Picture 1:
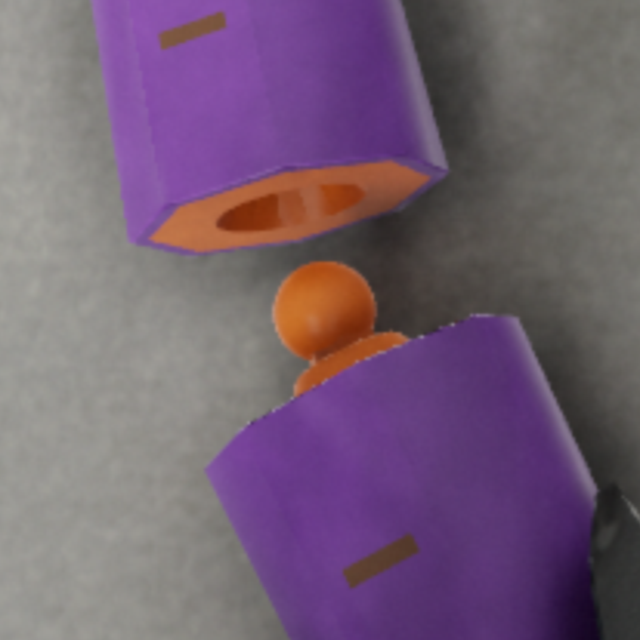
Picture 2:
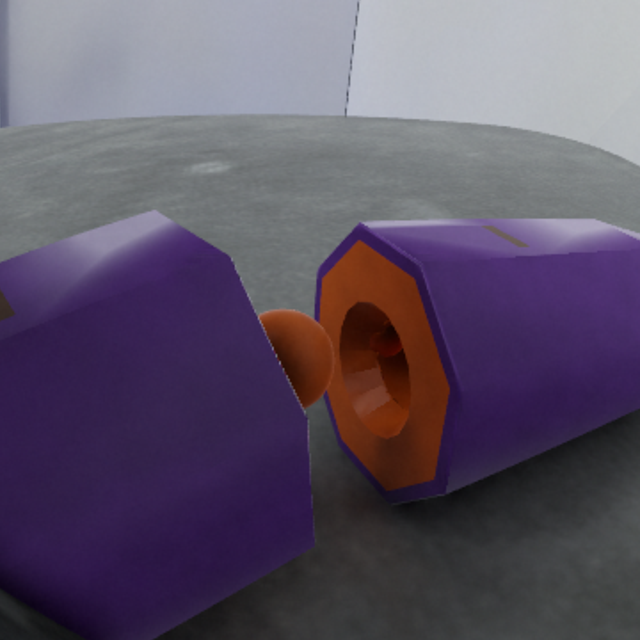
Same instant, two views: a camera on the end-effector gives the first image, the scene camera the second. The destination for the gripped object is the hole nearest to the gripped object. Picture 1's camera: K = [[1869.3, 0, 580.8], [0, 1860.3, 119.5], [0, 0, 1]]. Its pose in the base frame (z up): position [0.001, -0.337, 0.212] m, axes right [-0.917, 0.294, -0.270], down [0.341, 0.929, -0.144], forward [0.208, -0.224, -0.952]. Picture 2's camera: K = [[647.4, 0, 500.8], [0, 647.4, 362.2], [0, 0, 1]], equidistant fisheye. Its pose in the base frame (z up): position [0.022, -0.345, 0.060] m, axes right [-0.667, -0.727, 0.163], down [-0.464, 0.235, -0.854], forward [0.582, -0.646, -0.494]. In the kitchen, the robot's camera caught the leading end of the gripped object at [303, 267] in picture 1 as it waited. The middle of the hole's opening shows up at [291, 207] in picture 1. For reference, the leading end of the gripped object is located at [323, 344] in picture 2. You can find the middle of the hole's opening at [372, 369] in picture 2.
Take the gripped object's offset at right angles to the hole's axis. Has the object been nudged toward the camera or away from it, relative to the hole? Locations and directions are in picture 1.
Toward it
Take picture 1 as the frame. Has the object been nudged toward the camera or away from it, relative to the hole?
Toward it
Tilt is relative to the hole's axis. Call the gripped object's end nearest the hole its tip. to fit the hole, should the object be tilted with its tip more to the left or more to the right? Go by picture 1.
right
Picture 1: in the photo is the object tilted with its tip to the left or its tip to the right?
left
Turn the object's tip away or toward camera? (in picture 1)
toward
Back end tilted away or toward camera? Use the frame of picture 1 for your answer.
toward
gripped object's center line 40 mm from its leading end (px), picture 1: [466, 604]
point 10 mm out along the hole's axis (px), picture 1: [310, 291]
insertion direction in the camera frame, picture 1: [-0.25, -0.94, 0.24]
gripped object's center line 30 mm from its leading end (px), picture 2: [70, 456]
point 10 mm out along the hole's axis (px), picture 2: [300, 387]
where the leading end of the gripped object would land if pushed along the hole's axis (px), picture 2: [388, 330]
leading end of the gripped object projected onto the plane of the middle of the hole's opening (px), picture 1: [286, 193]
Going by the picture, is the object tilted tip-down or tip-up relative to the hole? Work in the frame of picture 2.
tip-up
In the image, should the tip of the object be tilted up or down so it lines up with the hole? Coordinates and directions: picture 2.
down
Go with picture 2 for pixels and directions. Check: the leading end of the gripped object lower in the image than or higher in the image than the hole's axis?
higher
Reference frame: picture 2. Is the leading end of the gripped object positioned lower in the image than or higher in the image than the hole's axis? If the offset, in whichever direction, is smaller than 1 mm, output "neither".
higher
